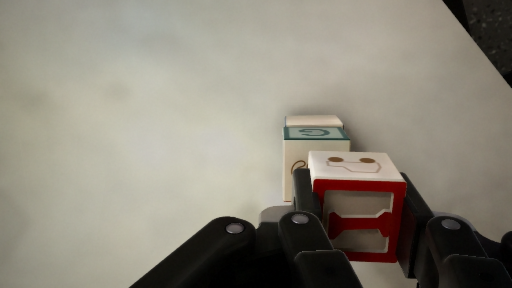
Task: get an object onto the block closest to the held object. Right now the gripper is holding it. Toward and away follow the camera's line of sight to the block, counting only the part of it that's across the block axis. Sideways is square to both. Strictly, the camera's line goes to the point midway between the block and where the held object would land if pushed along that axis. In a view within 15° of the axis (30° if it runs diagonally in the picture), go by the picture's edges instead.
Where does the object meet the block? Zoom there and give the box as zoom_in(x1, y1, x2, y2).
zoom_in(220, 80, 420, 280)
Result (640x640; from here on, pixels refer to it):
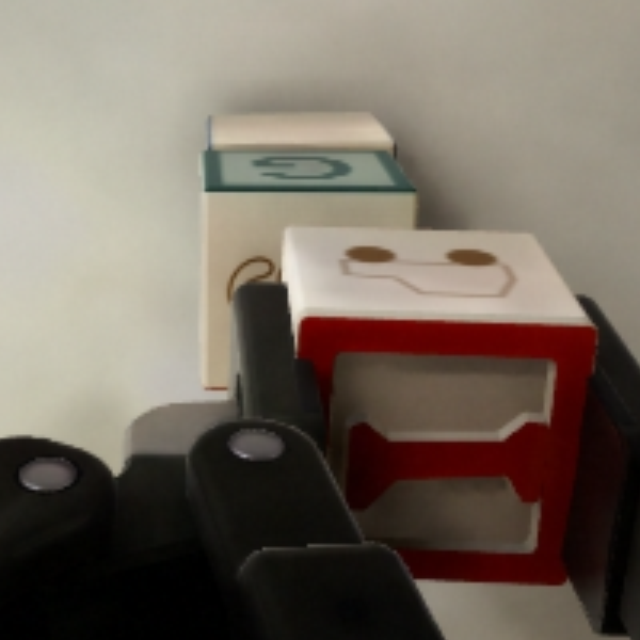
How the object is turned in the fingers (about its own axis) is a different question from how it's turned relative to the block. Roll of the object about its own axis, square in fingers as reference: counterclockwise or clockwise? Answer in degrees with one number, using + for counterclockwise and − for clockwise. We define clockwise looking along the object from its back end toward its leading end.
+1
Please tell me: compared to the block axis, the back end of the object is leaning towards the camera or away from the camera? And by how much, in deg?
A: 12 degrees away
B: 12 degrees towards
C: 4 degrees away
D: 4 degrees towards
C
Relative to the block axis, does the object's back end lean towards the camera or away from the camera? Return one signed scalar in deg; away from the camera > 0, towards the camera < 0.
+4
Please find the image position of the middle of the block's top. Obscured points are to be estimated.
(308, 292)
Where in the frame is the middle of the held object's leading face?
(399, 342)
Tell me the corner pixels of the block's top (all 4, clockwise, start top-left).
(201, 187), (420, 188), (412, 395), (200, 392)
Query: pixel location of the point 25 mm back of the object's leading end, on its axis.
(429, 433)
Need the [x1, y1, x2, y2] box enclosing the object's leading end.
[272, 223, 534, 455]
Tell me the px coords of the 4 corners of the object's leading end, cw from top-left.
(283, 223), (534, 230), (511, 455), (272, 446)
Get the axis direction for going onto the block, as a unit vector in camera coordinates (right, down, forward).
[0.05, -0.23, 0.97]
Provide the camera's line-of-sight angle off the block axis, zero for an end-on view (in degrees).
17 degrees
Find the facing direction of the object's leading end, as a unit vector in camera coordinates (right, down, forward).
[0.06, -0.30, 0.95]
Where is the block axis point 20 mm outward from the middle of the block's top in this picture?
(321, 337)
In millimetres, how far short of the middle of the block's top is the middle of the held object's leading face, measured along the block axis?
25.0 mm
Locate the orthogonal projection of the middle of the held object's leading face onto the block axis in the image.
(324, 350)
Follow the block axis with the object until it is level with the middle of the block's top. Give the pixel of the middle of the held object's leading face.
(374, 285)
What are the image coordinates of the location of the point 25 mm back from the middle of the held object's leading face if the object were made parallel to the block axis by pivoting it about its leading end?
(433, 416)
